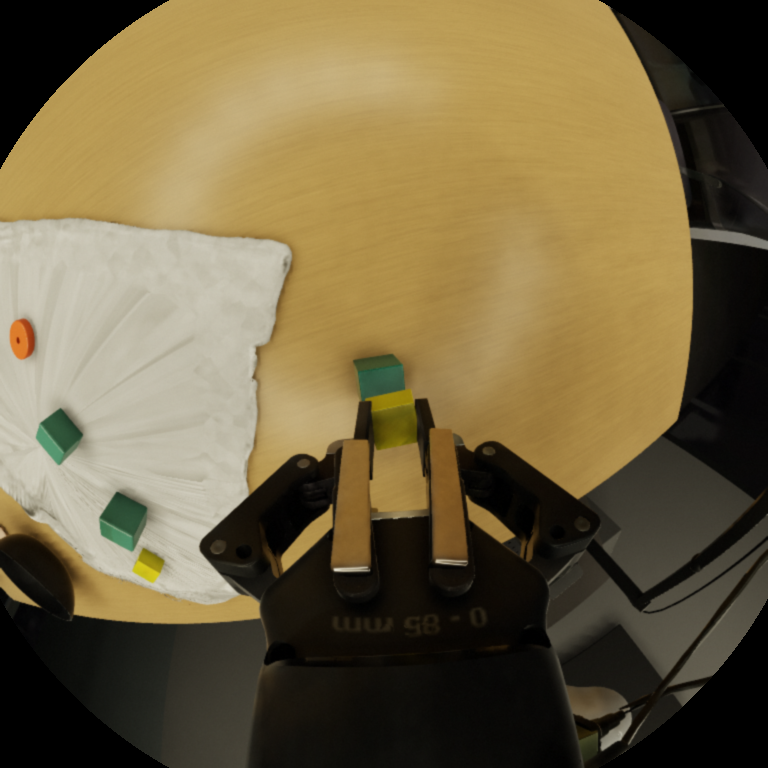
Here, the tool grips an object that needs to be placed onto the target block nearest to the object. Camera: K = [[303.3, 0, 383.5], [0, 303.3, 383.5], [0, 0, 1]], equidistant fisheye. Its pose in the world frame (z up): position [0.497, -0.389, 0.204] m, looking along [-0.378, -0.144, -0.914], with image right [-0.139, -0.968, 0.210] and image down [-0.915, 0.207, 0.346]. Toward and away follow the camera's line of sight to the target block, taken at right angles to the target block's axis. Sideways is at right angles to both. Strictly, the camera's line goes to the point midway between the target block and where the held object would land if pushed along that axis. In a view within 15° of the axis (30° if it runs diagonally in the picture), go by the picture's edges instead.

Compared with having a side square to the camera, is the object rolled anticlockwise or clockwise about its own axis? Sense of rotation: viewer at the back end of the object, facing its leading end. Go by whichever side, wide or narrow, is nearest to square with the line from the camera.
Anticlockwise
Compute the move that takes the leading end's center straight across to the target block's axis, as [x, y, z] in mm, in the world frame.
[4.4, -0.6, 0.0]
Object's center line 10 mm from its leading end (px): (393, 422)
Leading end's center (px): (392, 412)
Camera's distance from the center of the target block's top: 19.4 cm
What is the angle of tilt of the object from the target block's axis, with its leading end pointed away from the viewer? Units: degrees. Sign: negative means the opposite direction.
-2
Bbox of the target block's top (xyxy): [357, 364, 406, 411]
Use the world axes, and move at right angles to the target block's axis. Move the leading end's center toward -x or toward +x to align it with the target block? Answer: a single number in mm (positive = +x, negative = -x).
4
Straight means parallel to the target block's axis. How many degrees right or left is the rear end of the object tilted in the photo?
13° left.
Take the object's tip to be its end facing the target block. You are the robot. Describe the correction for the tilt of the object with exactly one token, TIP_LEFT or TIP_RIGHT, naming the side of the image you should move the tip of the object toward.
TIP_LEFT
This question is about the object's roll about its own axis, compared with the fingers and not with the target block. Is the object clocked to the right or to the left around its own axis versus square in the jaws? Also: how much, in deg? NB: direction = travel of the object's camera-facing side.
9° left
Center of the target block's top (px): (383, 388)
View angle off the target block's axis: 24°
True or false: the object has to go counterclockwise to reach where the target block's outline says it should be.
False.
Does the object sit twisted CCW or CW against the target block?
It sits twisted 9° CCW.
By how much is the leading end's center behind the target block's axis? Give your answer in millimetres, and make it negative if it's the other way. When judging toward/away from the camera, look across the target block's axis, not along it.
4
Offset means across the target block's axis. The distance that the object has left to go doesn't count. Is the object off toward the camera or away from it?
away
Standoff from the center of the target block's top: 27 mm
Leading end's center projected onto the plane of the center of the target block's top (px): (383, 394)
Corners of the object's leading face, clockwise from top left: (365, 398), (410, 387), (419, 425), (376, 434)
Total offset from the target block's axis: 4 mm
